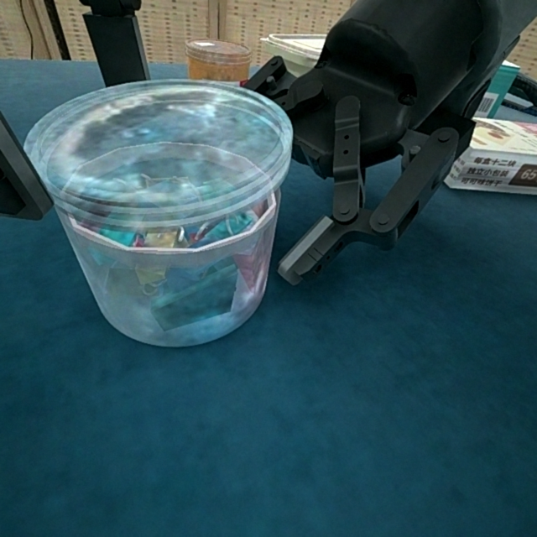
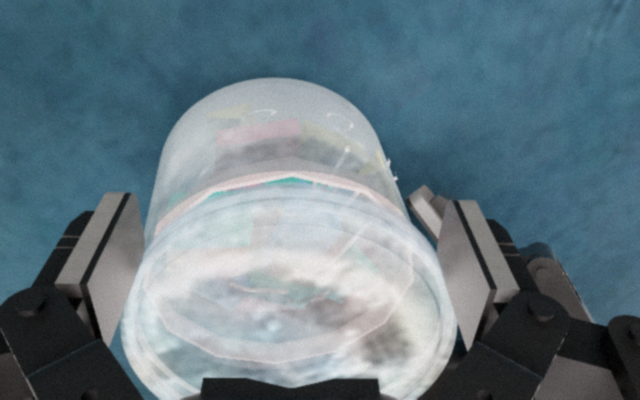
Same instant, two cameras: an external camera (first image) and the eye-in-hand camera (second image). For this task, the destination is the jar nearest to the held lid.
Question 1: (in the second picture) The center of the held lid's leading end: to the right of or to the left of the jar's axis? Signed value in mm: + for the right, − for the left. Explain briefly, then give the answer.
Leading end at (291, 315), jar at (282, 284)
Gap along the axis ≈ 14.4 mm
Pushed straight on, it lands at (288, 282)
Its miss has a component of 5.3 px to the right
Scale that way ≈ 2.9 px/mm
Offset = 5.3 / 2.9 = 1.8 mm
Final answer: 1.8

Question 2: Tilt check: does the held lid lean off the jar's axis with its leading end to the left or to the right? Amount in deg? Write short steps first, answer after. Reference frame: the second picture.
Leading end at (291, 315)
10 mm back along its center line: (290, 339)
If it were straight, that would be at (293, 341)
The difference has a component of 2.9 px to the left
At about 3.26 px/mm, that's 2.9 / 3.26 = 0.9 mm
Its back end leans asin(0.9 / 10) = 5° that way, so its leading end points to the right
Final answer: Right, 5°

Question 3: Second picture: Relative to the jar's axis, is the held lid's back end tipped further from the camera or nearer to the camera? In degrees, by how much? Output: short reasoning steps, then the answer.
Leading end at (291, 315)
10 mm back along its center line: (290, 339)
If it were straight, that would be at (293, 341)
The difference has a component of 1.6 px nearer to the camera
At about 1.99 px/mm, that's 1.6 / 1.99 = 0.8 mm
Its back end leans asin(0.8 / 10) = 5° that way, so its leading end points further from the camera
Final answer: Nearer, 5°
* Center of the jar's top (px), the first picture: (176, 185)
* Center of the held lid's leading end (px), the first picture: (173, 152)
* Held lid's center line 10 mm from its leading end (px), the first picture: (168, 129)
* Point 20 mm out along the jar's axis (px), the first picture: (172, 141)
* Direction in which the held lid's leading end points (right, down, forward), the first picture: [-0.03, 0.65, 0.76]
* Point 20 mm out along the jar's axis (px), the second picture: (287, 331)
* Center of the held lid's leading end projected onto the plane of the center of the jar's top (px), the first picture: (176, 182)

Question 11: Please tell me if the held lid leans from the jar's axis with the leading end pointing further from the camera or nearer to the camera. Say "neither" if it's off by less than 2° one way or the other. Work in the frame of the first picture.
Further

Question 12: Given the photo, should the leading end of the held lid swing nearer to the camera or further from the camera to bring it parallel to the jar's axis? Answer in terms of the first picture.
Nearer
